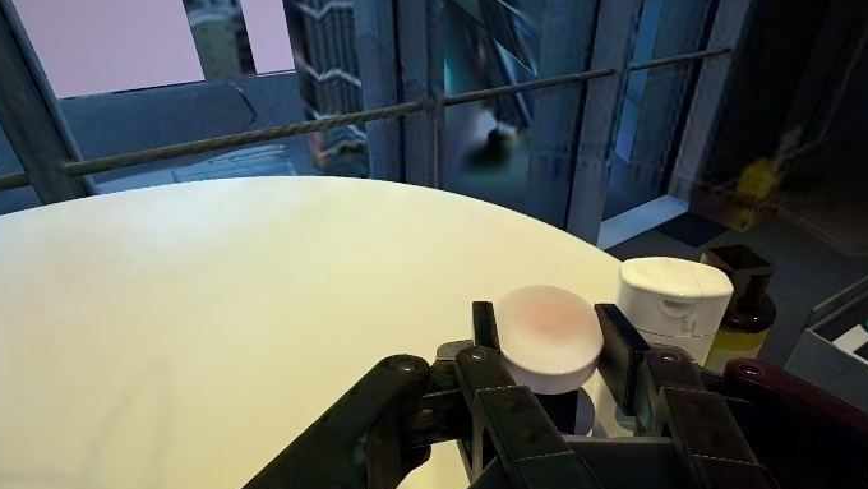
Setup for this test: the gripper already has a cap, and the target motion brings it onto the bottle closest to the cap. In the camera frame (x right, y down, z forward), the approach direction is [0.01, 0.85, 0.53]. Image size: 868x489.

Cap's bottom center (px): (542, 346)
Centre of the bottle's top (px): (548, 405)
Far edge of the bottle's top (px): (552, 371)
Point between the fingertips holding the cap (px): (540, 326)
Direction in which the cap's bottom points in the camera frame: [0.02, 0.74, 0.67]
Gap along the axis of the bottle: 24 mm
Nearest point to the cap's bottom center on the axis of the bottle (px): (554, 358)
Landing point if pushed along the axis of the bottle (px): (536, 391)
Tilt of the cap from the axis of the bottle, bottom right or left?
Left
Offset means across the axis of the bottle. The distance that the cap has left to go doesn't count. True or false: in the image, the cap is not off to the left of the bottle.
False
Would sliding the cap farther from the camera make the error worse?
Yes
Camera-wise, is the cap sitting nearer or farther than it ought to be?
farther
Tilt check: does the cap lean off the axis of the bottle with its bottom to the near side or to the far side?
Far side
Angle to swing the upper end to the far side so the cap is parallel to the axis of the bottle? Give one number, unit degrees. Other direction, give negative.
10
